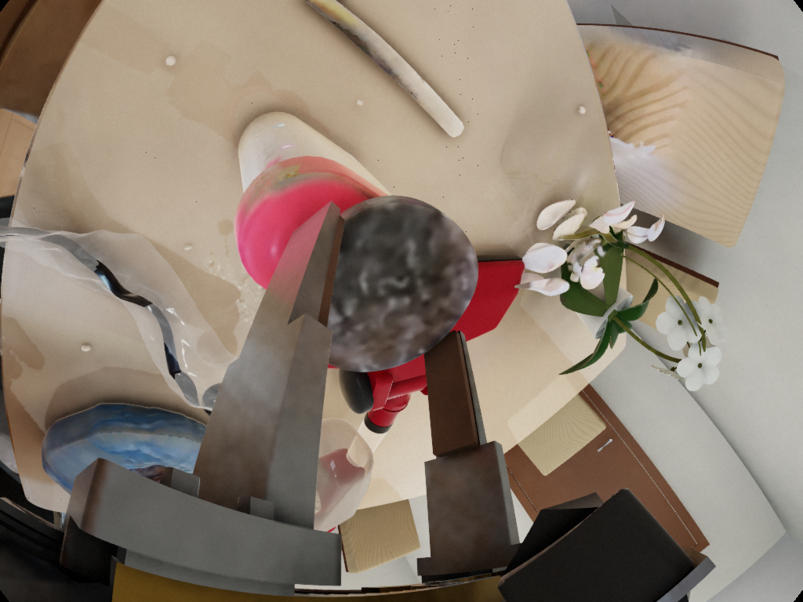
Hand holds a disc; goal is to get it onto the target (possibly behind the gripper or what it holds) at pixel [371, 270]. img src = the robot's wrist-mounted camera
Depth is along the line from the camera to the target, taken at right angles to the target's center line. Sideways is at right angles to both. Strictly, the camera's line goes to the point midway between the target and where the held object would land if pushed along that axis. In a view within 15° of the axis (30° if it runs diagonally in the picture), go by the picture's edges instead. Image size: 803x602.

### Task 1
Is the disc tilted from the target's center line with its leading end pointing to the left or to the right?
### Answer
right
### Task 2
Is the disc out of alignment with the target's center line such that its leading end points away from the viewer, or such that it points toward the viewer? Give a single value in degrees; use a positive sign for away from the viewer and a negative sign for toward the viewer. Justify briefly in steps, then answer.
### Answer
Leading end at (384, 288)
10 mm back along its center line: (393, 303)
If it were straight, that would be at (397, 307)
The difference has a component of 4.8 px toward the viewer
At about 1.91 px/mm, that's 4.8 / 1.91 = 2.5 mm
Its back end leans asin(2.5 / 10) = 14° that way, so its leading end points away from the viewer
Answer: 14
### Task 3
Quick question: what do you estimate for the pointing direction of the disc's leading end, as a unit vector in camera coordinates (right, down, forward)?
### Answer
[-0.31, -0.51, 0.80]
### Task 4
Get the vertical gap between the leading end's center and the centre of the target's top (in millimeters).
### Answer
10.9
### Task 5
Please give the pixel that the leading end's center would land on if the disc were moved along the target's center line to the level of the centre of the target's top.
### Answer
(372, 270)
